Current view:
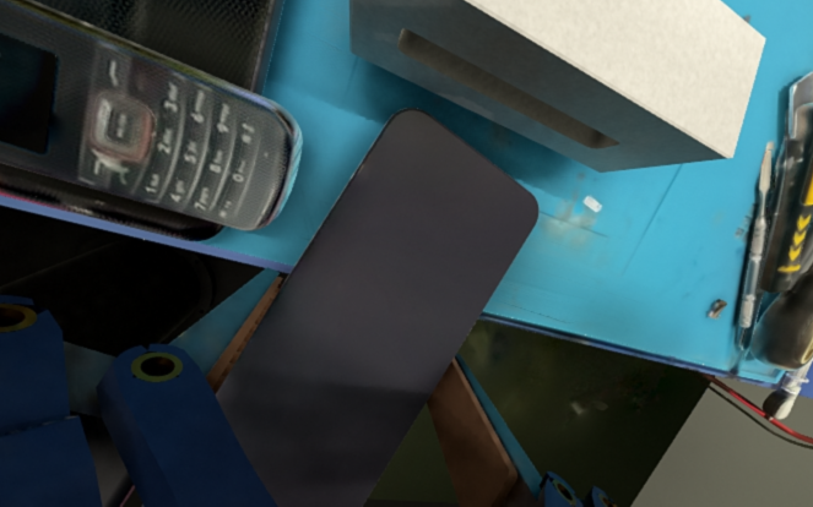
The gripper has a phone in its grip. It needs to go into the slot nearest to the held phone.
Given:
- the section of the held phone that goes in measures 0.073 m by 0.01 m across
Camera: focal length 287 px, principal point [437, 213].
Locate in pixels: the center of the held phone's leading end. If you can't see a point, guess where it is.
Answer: [479, 155]
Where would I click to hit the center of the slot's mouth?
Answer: [515, 99]
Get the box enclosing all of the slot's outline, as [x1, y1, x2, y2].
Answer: [395, 26, 622, 150]
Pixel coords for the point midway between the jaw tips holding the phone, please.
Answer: [360, 326]
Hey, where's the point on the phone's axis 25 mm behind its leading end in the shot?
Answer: [446, 209]
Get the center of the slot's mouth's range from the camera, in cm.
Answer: 9.6 cm
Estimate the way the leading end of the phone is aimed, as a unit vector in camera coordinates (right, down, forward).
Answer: [0.53, -0.85, 0.03]
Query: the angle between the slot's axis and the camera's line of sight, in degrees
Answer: 62
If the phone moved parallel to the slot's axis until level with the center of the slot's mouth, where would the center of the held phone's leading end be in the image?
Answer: [488, 128]
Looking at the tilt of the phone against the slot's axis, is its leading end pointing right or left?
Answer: right
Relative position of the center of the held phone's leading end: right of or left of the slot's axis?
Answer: left
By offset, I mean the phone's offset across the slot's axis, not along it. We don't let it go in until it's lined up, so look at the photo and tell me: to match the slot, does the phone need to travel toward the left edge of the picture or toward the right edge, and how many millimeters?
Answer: Toward the right edge, 6 mm
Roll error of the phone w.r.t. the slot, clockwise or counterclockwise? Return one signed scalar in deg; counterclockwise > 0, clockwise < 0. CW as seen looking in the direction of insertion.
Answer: -4
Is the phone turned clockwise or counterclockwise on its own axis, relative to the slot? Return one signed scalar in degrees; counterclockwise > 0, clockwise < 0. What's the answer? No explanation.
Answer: -4
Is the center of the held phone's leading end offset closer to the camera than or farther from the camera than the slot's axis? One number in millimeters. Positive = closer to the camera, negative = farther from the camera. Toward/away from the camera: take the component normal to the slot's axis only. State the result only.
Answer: -28
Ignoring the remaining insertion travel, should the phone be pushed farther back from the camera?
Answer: No.
